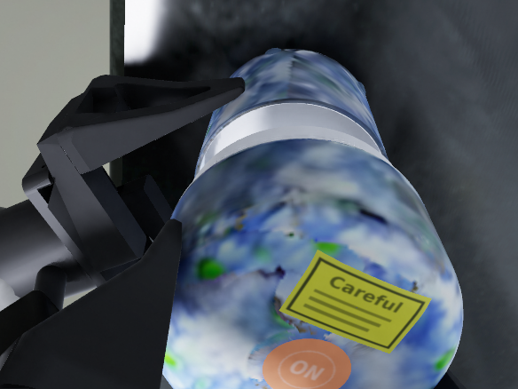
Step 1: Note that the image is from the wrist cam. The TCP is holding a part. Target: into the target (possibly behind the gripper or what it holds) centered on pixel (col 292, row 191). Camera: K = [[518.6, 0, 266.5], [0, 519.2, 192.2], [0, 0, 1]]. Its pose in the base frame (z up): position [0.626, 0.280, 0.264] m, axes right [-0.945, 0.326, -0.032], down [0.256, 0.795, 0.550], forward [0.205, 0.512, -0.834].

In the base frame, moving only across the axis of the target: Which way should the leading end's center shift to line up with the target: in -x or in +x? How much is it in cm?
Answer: +x, 0.5 cm
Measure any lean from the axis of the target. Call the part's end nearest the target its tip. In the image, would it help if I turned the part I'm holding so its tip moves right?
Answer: Yes
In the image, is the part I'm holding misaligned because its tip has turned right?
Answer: No
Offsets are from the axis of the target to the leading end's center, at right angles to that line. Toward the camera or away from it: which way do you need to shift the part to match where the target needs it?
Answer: Away
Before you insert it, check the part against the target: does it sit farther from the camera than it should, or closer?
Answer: Closer
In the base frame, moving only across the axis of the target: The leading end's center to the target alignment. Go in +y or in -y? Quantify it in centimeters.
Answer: +y, 1.3 cm
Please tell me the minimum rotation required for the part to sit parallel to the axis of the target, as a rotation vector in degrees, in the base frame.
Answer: [-1, 2, 0]
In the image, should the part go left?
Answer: Yes
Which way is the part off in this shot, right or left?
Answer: It's off to the right.
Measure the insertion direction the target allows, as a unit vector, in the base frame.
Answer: [0.00, 0.00, -1.00]
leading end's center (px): (296, 229)
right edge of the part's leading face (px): (410, 225)
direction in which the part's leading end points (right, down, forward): [0.00, -0.53, 0.85]
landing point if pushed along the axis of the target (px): (294, 164)
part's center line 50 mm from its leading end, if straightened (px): (298, 339)
